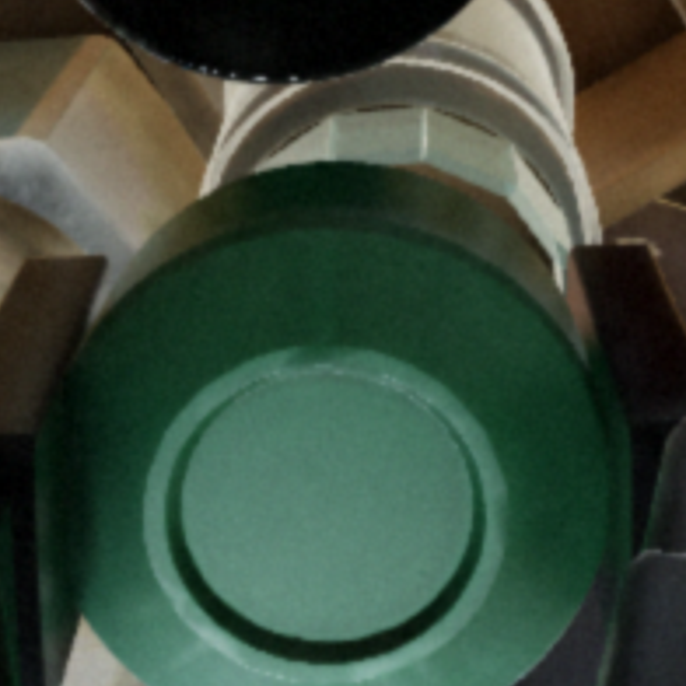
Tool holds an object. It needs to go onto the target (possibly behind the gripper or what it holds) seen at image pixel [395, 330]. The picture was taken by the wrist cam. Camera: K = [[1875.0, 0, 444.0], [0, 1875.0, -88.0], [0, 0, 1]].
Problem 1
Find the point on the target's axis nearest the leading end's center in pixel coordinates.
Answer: x=397, y=434
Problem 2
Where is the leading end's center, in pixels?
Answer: x=337, y=400
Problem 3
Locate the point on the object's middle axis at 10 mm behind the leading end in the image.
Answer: x=331, y=459
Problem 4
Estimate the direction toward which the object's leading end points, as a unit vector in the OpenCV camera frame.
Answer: [-0.02, -0.18, 0.98]
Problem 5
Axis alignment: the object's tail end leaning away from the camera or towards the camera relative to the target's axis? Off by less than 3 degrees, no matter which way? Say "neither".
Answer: neither
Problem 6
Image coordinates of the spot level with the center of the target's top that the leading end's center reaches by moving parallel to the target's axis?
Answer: x=342, y=300
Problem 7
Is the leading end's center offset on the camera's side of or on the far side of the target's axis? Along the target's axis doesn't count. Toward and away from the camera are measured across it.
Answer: camera's side
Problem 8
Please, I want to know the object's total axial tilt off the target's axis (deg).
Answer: 1.0
